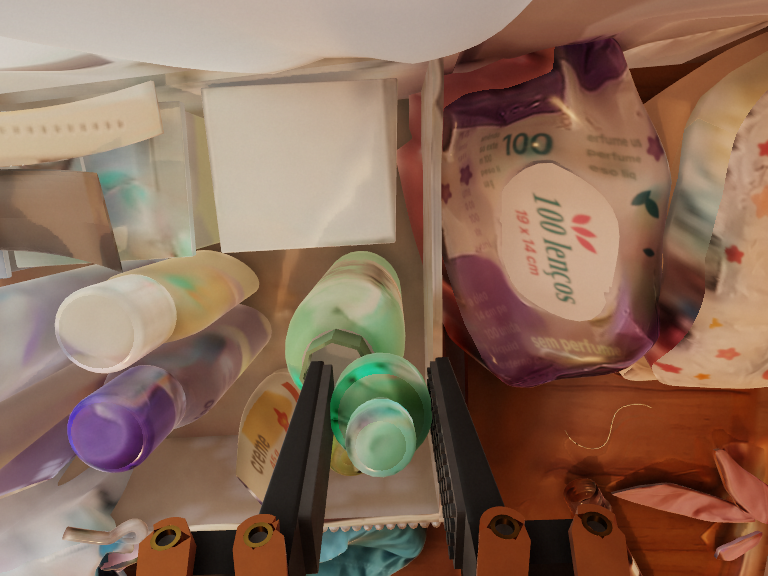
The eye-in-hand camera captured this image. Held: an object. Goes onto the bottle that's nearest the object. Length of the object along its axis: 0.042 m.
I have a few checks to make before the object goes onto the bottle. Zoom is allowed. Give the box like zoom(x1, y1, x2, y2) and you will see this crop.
zoom(220, 280, 500, 560)
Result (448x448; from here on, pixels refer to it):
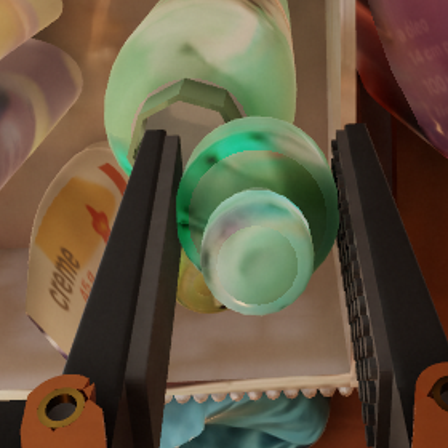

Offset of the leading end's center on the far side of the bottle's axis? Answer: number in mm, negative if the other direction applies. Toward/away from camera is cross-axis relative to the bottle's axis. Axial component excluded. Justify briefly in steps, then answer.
Leading end at (257, 190), bottle at (186, 151)
Gap along the axis ≈ 11.8 mm
Pushed straight on, it lands at (258, 170)
Its miss has a component of 5.2 px to the far side
Scale that way ≈ 4.02 px/mm
Offset = 5.2 / 4.02 = 1.3 mm
=> +1.3

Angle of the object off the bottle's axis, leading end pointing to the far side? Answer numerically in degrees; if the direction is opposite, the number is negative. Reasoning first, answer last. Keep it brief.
Leading end at (257, 190)
30 mm back along its center line: (257, 239)
If it were straight, that would be at (253, 257)
The difference has a component of 17.6 px to the near side
At about 5.05 px/mm, that's 17.6 / 5.05 = 3.5 mm
Its back end leans asin(3.5 / 30) = 7° that way, so its leading end points to the far side
=> +7

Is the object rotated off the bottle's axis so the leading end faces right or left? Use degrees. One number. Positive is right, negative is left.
0

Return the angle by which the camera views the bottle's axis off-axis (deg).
22

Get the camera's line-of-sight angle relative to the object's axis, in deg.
17

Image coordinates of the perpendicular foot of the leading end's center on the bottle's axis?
(180, 171)

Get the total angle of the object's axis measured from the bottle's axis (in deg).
7
